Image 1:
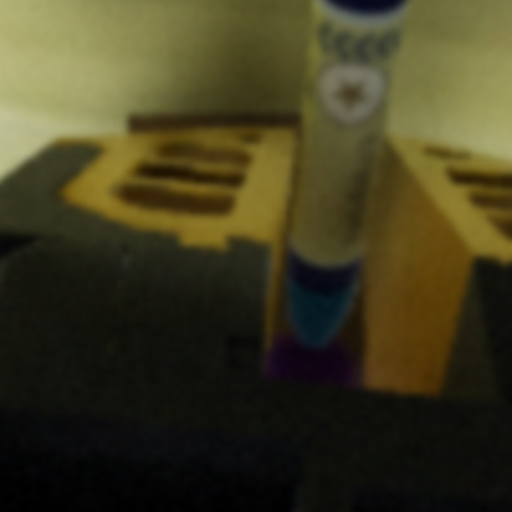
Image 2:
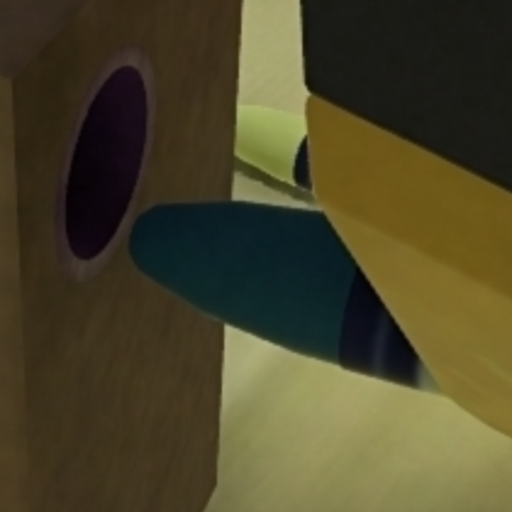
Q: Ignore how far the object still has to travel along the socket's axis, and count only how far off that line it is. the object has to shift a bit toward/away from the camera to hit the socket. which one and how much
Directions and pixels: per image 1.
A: toward, 5 mm
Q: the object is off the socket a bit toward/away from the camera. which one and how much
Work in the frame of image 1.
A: away, 5 mm
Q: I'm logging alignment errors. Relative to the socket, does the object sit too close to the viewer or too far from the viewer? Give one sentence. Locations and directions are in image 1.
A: It sits too far from the viewer.
